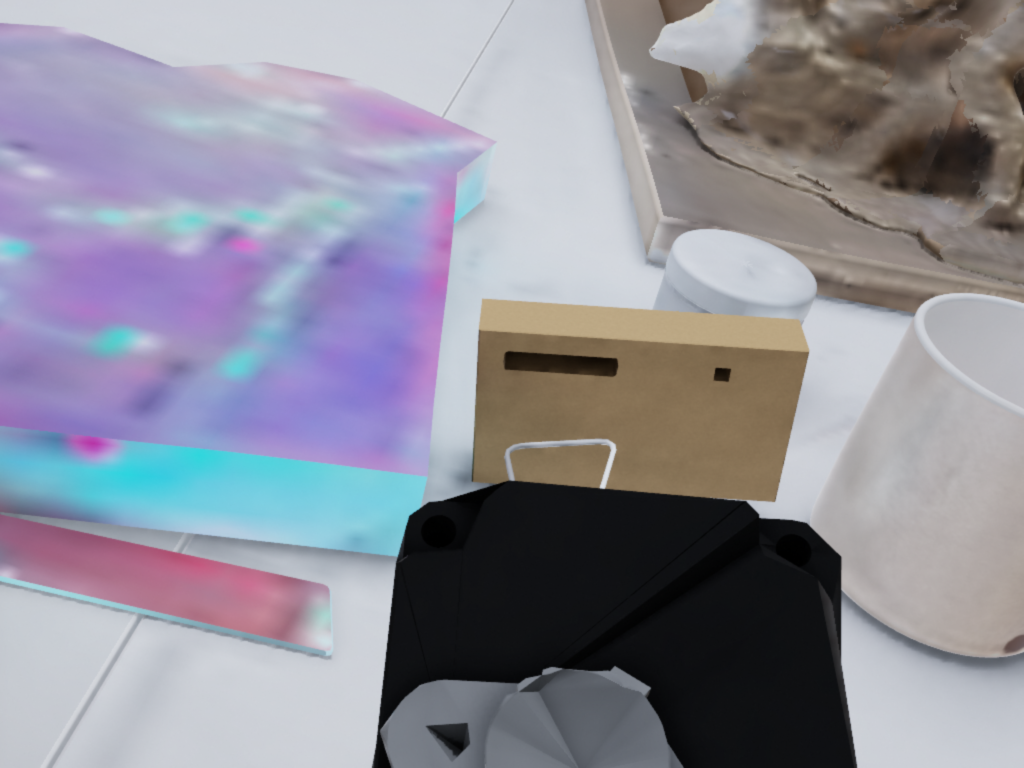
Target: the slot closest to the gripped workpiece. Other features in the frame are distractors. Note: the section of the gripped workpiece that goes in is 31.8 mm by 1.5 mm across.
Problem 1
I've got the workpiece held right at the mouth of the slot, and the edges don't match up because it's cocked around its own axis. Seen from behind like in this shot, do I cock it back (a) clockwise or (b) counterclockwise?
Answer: a
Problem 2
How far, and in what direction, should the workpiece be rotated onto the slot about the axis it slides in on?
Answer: 9 degrees clockwise
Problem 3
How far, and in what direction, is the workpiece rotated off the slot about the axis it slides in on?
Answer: 9 degrees counterclockwise
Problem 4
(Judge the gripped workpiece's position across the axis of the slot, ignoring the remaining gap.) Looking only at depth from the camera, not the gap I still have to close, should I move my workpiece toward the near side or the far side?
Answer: Toward the far side.
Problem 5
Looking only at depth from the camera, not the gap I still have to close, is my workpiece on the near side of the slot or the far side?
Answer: It's on the near side.
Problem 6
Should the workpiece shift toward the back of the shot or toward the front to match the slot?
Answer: Toward the back
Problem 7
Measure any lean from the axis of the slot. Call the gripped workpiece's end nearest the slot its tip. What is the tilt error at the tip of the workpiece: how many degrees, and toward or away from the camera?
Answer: 2° away from the camera
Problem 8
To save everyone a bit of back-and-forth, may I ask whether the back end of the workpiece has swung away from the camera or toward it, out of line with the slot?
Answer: Toward
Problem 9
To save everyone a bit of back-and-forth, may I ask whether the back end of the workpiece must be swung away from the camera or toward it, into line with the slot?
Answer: Away
